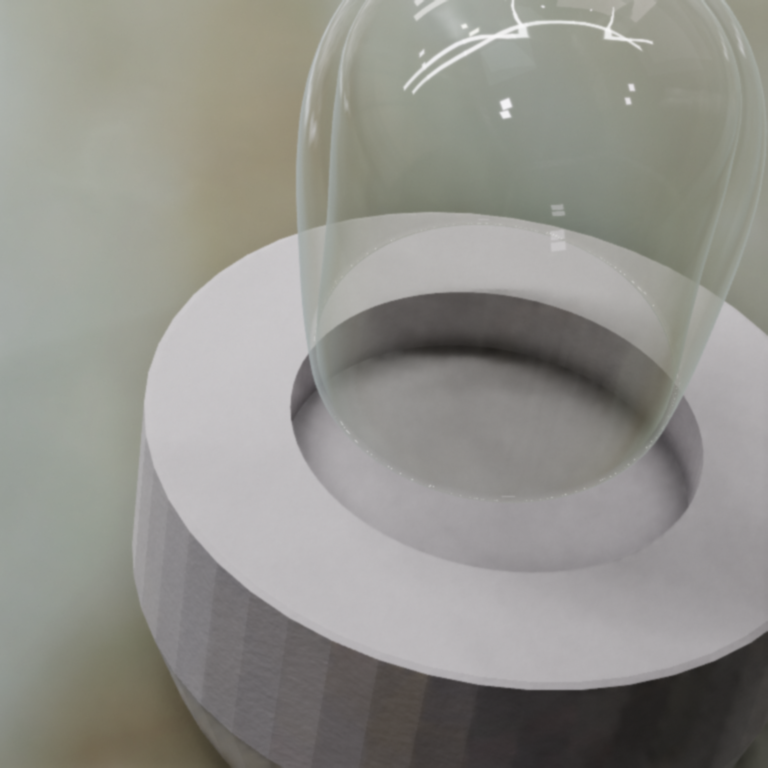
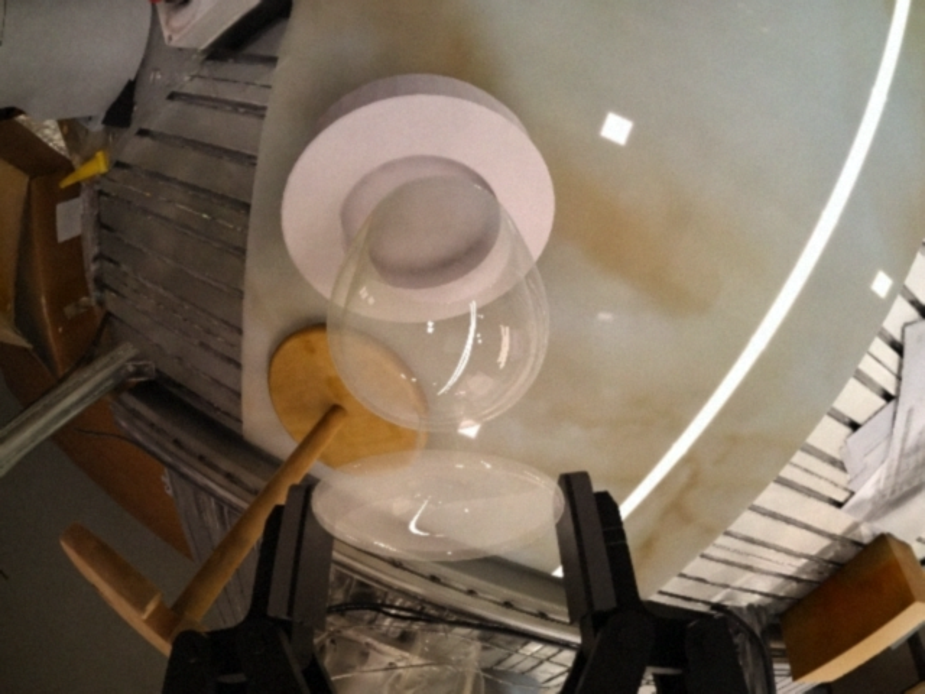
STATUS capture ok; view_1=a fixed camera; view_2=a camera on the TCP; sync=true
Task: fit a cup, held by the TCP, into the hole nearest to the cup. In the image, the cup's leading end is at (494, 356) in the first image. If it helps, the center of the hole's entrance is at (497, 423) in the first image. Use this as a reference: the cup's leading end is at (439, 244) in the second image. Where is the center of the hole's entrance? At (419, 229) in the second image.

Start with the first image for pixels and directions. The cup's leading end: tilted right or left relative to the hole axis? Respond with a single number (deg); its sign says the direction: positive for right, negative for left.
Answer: 1.3
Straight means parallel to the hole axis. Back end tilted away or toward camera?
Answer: toward
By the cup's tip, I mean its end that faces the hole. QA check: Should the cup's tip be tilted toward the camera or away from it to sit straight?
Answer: The tip should be tilted 9.6° toward the camera.
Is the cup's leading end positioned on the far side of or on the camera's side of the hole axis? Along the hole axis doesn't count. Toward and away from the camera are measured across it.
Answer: Far side
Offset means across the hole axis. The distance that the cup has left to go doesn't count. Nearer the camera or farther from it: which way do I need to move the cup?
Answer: Nearer the camera.
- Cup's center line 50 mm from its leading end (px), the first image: (524, 176)
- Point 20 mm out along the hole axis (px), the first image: (514, 345)
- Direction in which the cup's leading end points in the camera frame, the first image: [-0.07, 0.64, 0.76]
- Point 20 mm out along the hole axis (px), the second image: (422, 253)
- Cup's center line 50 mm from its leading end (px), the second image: (438, 307)
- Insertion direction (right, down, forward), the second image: [-0.14, -0.77, 0.62]
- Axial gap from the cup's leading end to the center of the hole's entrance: 9.2 mm
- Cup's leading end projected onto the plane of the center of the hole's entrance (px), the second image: (437, 234)
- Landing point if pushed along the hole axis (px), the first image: (487, 391)
